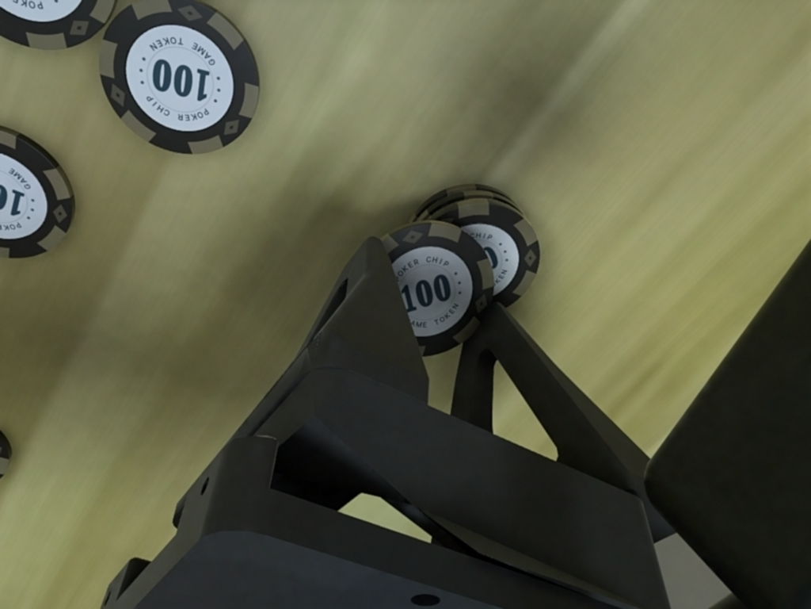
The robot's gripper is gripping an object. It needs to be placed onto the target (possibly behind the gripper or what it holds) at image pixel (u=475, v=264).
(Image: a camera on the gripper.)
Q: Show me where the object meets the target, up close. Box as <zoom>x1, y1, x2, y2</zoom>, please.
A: <zoom>240, 100, 620, 480</zoom>
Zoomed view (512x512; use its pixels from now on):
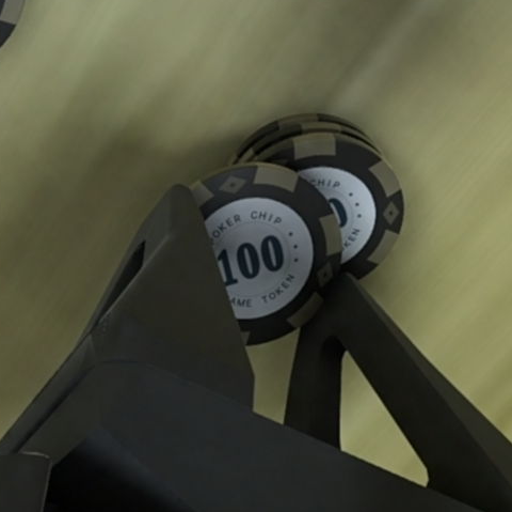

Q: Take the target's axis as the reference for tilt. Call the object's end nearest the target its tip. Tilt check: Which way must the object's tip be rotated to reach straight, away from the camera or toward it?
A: The tip must be rotated 9.1° toward the camera.

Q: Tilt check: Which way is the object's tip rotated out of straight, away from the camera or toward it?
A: The tip is rotated 9.1° away from the camera.

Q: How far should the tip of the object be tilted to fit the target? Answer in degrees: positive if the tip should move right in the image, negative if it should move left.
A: +10.3°

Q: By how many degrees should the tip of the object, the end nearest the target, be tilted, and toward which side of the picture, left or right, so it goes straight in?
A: 10.3° to the right
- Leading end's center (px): (247, 254)
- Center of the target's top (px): (316, 221)
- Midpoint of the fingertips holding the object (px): (250, 249)
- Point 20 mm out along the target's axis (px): (334, 270)
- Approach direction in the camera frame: [-0.09, -0.55, 0.83]
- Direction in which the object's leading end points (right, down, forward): [-0.22, -0.36, 0.91]
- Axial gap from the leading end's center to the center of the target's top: 12 mm
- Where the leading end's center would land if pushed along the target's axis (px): (241, 227)
